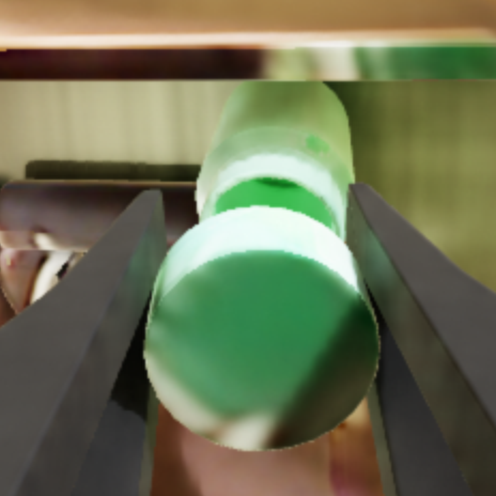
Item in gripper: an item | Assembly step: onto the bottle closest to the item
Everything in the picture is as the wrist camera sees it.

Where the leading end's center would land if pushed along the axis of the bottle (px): (269, 220)
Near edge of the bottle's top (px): (278, 171)

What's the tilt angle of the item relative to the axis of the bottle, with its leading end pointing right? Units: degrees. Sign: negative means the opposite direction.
-7

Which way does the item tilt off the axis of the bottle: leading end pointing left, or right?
Left
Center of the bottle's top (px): (270, 238)
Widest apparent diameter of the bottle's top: 149 px
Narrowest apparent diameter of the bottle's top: 131 px
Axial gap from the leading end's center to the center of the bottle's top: 21 mm
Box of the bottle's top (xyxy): [197, 171, 344, 302]
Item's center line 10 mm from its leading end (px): (261, 350)
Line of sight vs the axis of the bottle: 32 deg
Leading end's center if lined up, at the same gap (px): (259, 321)
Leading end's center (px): (259, 300)

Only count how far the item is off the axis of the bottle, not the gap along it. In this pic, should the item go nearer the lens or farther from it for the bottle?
Farther

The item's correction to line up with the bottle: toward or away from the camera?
Away
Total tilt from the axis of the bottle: 7 deg
